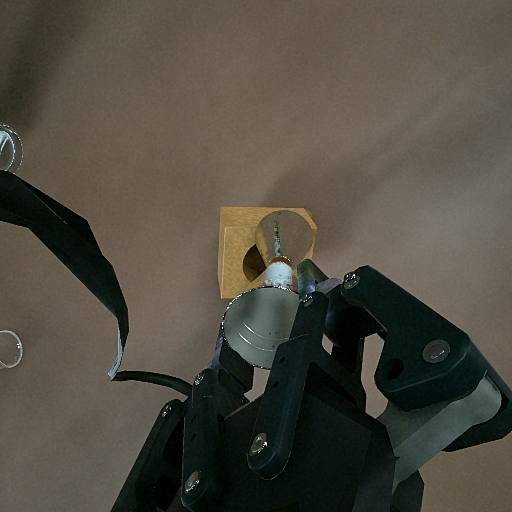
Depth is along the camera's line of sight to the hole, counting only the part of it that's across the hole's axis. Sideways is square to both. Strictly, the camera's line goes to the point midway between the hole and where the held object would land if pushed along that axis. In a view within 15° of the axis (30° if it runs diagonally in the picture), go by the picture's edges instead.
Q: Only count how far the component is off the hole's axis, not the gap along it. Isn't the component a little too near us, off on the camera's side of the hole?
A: Yes

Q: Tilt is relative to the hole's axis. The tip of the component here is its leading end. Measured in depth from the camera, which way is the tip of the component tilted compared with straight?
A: Away from the camera

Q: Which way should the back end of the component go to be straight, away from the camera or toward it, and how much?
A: Away from the camera, 11 degrees.

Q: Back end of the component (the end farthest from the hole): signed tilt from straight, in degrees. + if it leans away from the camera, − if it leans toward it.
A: -11°

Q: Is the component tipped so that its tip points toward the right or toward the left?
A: Its tip points toward the right.

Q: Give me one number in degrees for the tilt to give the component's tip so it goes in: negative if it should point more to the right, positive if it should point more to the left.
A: +13°

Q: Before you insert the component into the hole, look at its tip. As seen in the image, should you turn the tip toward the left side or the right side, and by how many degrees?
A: The left side, 13 degrees

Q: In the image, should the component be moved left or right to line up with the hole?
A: Left

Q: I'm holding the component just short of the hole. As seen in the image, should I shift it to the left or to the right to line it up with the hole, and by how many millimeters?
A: To the left, 17 mm
